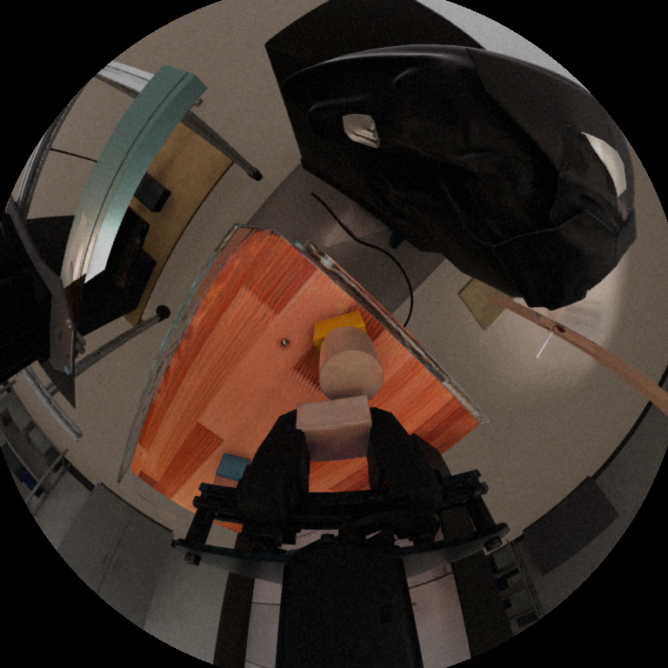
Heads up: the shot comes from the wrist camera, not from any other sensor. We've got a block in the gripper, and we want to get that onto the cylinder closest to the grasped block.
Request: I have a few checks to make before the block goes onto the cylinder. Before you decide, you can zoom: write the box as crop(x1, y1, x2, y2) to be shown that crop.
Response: crop(220, 360, 400, 540)
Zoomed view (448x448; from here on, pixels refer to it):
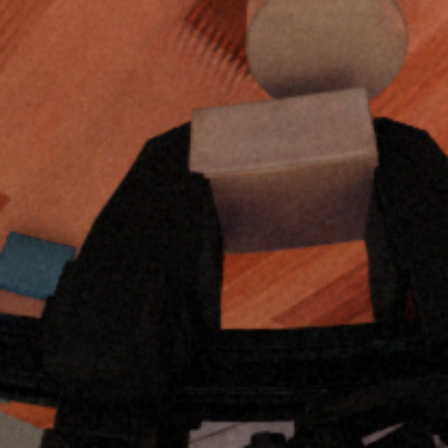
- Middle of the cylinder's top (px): [328, 50]
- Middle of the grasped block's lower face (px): [289, 146]
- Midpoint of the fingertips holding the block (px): [291, 171]
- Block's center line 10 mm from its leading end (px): [292, 190]
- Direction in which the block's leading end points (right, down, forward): [-0.05, -0.55, 0.83]
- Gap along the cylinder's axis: 0.4 cm
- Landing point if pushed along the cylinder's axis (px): [288, 131]
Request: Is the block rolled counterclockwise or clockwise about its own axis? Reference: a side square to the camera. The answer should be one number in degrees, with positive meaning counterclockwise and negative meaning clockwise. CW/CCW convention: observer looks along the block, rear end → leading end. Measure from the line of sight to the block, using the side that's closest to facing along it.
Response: 5.7
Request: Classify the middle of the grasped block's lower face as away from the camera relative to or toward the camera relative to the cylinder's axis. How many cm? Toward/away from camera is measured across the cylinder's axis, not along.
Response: Away, 1.8 cm
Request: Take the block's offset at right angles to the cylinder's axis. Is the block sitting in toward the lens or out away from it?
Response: out
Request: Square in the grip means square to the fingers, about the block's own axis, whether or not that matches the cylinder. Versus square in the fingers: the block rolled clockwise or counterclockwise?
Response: Counterclockwise
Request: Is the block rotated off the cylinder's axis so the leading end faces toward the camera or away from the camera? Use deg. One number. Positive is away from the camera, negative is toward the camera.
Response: -12.1
